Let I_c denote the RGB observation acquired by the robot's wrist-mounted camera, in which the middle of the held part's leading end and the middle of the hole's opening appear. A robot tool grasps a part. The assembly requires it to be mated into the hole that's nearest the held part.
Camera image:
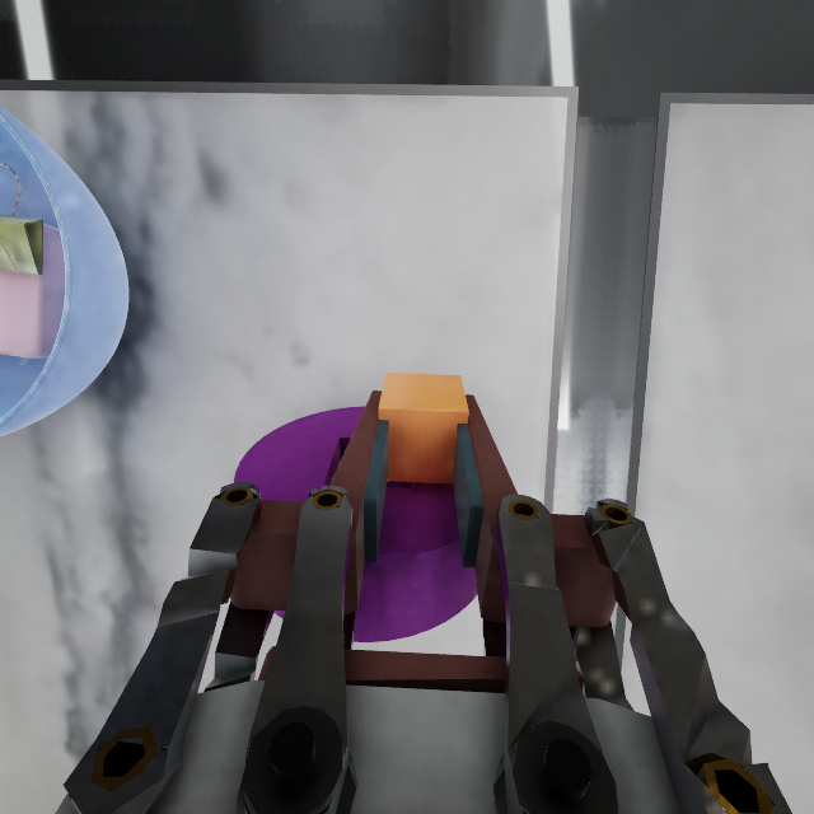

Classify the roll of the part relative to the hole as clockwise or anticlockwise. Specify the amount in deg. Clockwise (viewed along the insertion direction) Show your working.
Across its leading end, its midline runs from [381, 456] to [458, 460]
Matched to the hole, that would run from [381, 457] to [458, 460]
So it's rolled about 1° clockwise
So: 1 degree clockwise

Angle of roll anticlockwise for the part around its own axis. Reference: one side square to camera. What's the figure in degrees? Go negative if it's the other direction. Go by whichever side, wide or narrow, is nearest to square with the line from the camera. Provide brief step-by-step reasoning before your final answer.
Across its leading end, its midline runs from [381, 456] to [458, 460]
Square to the camera, that would run from [382, 456] to [458, 460]
So it's rolled about 1° anticlockwise
So: 1
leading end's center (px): [420, 458]
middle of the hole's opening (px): [372, 460]
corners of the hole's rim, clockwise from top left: [339, 437], [413, 440], [413, 488], [323, 484]
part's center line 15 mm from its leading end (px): [421, 422]
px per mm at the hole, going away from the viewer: 1.5
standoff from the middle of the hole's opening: 2.1 mm
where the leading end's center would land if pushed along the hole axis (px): [419, 463]
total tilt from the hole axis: 1 degree
